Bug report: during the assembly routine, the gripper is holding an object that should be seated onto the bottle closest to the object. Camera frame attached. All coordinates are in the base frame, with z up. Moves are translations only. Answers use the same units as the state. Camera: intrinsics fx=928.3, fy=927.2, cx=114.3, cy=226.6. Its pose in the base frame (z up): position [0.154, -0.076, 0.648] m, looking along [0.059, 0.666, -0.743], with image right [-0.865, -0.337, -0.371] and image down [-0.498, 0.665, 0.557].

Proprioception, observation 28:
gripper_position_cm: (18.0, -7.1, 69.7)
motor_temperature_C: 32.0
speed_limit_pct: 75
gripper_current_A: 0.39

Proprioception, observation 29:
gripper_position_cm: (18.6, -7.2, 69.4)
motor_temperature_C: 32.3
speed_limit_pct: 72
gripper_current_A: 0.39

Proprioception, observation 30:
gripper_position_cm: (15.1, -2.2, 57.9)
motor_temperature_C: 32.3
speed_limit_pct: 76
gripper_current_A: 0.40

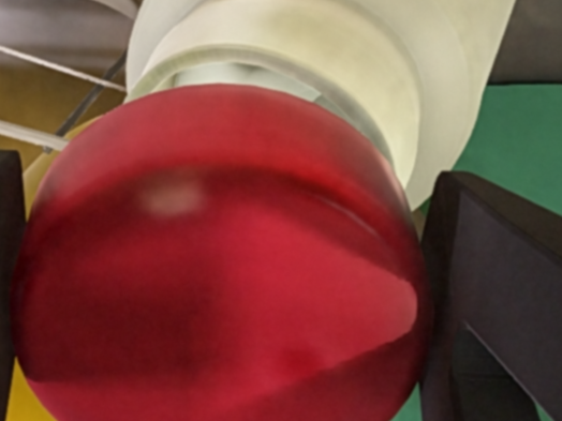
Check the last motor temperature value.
32.3 C
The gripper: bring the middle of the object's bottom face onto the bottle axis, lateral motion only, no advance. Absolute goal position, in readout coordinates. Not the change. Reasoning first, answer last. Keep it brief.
Now at (15.1, -2.2, 57.9)
Move by (0.1, 0.0, 0.0)
x: 15.1 + 0.1 = 15.2
y: -2.2 + 0.0 = -2.2
z: 57.9 + 0.0 = 57.9
Answer: (15.2, -2.2, 57.9)
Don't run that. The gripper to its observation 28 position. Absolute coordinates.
(18.0, -7.1, 69.7)
